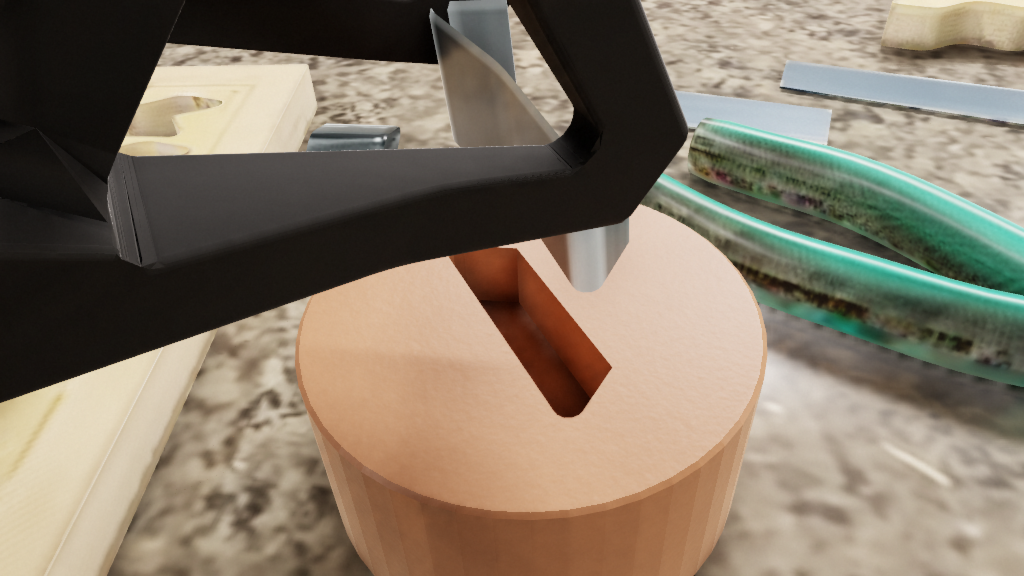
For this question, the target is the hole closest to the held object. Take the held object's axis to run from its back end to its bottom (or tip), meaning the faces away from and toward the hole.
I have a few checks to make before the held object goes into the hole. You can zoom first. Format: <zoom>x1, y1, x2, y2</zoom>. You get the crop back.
<zoom>280, 0, 850, 570</zoom>
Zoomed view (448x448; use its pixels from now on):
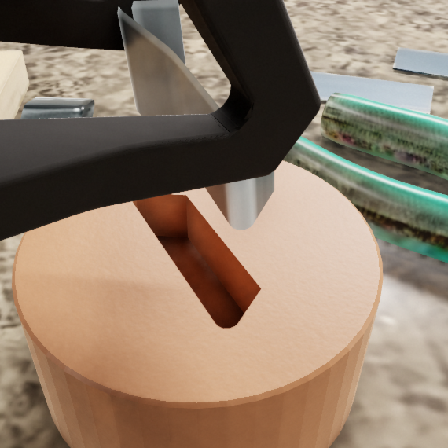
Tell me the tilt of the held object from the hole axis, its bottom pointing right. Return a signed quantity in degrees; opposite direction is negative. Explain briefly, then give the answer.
Bottom at (203, 151)
20 mm back along its center line: (194, 62)
If it were straight, that would be at (202, 58)
The difference has a component of 8.2 px left
At about 5.62 px/mm, that's 8.2 / 5.62 = 1.5 mm
Its back end leans asin(1.5 / 20) = 4° that way, so its bottom points right
Answer: 4
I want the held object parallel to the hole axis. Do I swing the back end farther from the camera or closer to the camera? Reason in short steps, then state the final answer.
If it were straight, the held object would be seen about 56° from end-on
It's seen about 52° from end-on
Its back end leans 56 - 52 = 4° closer to the camera, so its bottom points farther from the camera
Answer: farther
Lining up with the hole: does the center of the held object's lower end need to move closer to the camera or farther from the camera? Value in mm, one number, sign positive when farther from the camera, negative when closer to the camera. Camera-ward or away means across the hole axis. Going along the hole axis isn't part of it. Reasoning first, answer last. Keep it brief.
Bottom at (203, 151), hole at (195, 246)
Gap along the axis ≈ 24.9 mm
Pushed straight in, it lands at (205, 242)
Its miss has a component of 3.9 px farther from the camera
Scale that way ≈ 3.01 px/mm
Offset = 3.9 / 3.01 = 1.3 mm
Answer: -1.3
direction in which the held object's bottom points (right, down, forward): [0.11, 0.70, 0.70]
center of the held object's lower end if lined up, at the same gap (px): (192, 155)
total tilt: 6°
